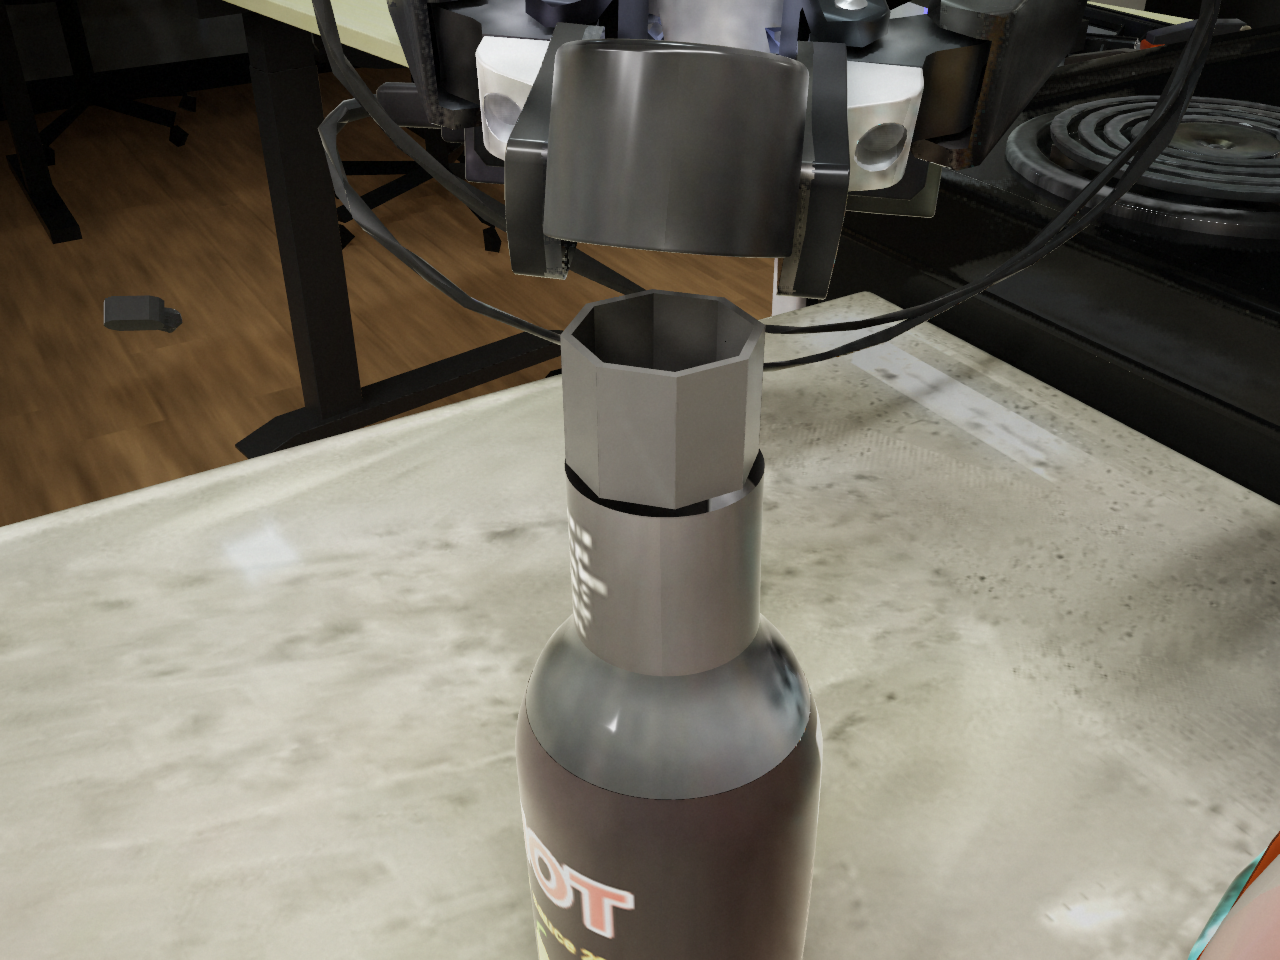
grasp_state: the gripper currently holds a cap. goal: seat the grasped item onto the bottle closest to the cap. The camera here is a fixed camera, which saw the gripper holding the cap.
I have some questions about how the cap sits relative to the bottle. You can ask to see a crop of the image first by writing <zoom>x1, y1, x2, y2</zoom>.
<zoom>300, 0, 820, 520</zoom>
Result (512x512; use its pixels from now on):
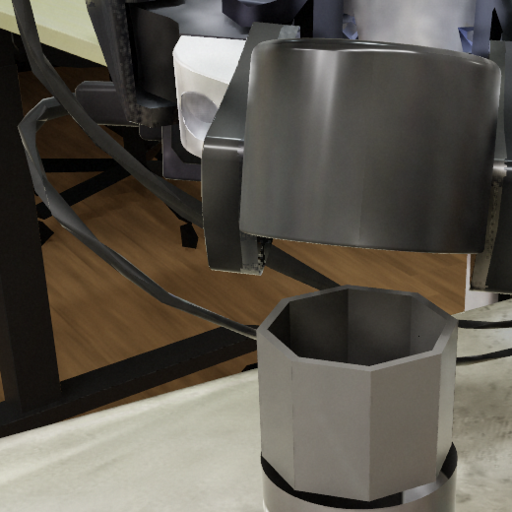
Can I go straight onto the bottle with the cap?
No. Swing the cap's tail end 4.9° left and 18.0° toward the camera, pivoting on its bottom. Then guide it straight on.
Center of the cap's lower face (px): [361, 242]
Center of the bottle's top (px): [357, 324]
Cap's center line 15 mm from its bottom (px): [371, 128]
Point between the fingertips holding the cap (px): [365, 225]
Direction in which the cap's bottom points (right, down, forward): [-0.09, 0.97, 0.24]
